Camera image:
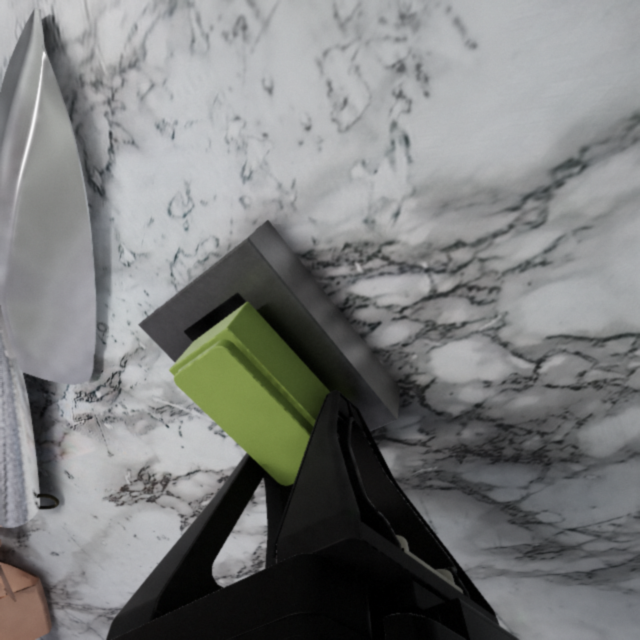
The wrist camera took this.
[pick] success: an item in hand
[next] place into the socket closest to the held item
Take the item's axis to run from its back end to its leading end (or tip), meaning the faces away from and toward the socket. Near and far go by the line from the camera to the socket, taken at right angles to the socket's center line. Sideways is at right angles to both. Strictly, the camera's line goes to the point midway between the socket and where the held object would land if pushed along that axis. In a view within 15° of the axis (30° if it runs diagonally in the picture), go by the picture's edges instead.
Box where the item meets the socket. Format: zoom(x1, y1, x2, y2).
zoom(140, 210, 470, 540)
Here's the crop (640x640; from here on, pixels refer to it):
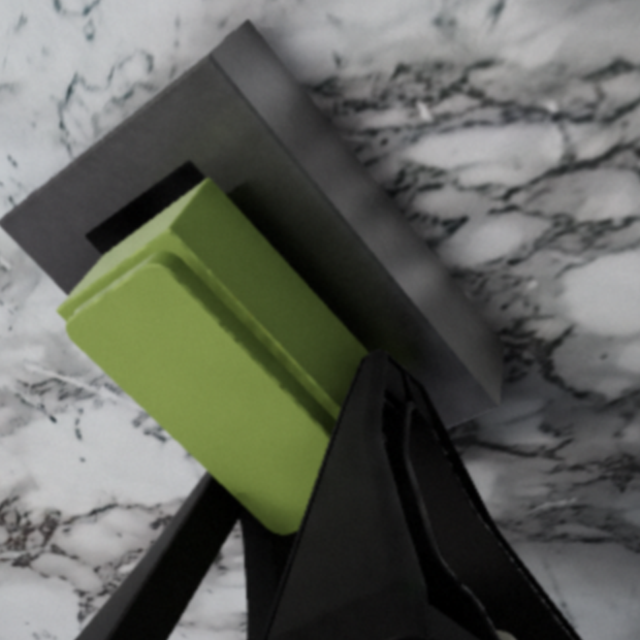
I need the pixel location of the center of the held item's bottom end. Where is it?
[262, 332]
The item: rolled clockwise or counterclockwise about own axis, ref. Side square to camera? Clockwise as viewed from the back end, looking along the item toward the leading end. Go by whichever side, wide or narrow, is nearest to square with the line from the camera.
Clockwise
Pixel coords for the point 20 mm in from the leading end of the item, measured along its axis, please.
[229, 400]
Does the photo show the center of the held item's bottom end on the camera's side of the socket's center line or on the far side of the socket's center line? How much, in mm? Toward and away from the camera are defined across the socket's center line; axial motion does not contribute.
Camera's side, 5.1 mm
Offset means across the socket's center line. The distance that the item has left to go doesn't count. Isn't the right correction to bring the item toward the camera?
No
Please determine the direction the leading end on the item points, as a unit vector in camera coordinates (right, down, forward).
[0.21, -0.49, 0.85]
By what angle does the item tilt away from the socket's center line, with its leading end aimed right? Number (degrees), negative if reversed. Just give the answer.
0
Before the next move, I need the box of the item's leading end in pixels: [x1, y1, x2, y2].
[102, 176, 420, 461]
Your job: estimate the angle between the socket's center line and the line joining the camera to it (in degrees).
41 deg
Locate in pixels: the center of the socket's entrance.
[237, 313]
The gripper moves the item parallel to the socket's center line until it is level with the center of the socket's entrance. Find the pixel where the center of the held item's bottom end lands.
[273, 311]
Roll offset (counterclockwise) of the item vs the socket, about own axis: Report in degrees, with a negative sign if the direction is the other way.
+2
